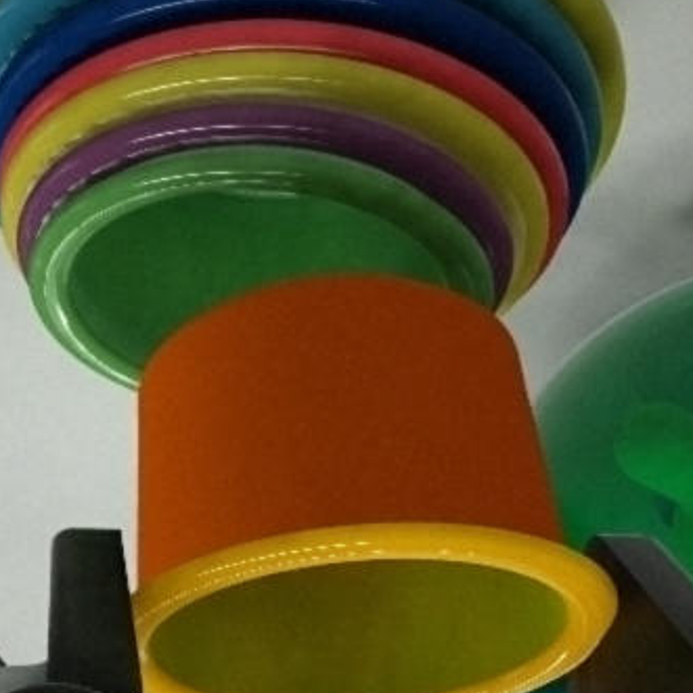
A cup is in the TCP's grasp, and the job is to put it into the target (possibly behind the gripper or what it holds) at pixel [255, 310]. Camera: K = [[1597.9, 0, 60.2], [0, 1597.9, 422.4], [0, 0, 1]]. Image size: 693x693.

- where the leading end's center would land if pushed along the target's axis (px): (327, 285)
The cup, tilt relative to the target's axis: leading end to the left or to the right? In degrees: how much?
8° left
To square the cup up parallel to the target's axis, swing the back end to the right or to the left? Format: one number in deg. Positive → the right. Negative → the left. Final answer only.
-8
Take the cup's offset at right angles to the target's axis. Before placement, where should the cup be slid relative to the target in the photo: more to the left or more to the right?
It should be slid more to the left.
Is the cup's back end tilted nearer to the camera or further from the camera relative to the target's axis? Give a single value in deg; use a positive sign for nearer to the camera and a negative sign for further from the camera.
1
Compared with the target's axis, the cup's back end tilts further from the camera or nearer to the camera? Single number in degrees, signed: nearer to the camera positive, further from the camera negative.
1
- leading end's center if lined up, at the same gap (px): (249, 390)
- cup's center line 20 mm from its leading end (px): (342, 527)
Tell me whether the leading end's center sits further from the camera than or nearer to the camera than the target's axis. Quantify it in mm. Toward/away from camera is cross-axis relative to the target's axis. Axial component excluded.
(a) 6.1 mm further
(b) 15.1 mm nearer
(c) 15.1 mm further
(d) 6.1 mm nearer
d
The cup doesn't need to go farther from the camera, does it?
Yes, it does.
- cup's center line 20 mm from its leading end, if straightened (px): (315, 528)
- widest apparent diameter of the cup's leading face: 361 px
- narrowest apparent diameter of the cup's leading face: 184 px
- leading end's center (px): (323, 367)
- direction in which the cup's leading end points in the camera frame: [-0.02, -0.87, 0.50]
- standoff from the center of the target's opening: 11.0 mm
